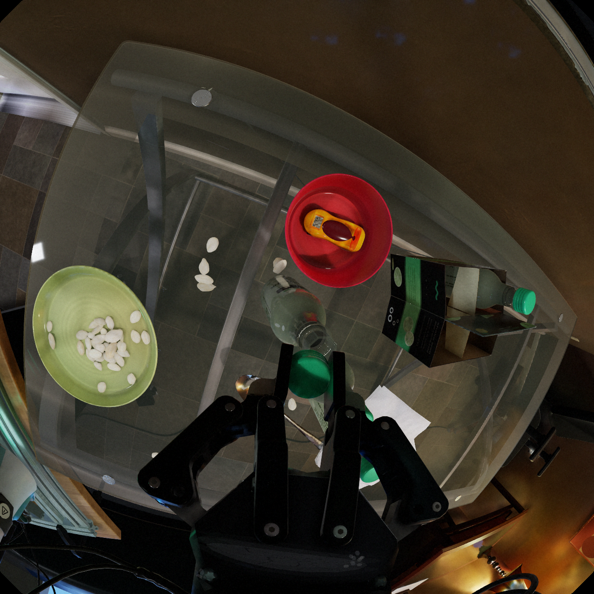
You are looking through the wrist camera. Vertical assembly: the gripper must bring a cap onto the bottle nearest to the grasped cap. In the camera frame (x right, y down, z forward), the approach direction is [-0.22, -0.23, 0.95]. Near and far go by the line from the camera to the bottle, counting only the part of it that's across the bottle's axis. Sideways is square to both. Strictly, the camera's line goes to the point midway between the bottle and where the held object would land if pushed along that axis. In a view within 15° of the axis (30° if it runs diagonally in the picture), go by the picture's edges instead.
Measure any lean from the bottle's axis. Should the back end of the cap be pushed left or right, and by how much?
Right, 7°

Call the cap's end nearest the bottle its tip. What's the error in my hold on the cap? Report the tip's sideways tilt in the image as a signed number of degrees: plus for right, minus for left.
7°

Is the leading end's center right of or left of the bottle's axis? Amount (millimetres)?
left, 13.8 mm

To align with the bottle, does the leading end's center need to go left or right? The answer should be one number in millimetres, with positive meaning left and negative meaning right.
-13.8

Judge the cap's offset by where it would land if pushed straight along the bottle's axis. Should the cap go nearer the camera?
Yes

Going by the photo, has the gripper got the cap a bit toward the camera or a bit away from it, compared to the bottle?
A bit away from the camera, 1.2 mm.

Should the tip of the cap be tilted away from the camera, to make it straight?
No

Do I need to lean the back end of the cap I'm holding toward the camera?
No.

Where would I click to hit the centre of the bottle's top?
[322, 350]

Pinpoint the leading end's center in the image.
[307, 368]

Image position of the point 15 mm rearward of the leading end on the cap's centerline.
[308, 378]

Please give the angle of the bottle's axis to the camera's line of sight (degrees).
30°

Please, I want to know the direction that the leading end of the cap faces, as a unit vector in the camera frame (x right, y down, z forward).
[-0.02, -0.13, 0.99]

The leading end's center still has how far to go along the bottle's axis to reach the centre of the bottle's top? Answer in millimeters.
6.4 mm

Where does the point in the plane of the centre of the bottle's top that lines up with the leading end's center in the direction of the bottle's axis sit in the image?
[304, 363]

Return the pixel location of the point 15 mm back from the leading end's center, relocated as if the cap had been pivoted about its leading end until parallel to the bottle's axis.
[314, 380]

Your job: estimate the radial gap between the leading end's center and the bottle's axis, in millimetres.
13.8 mm
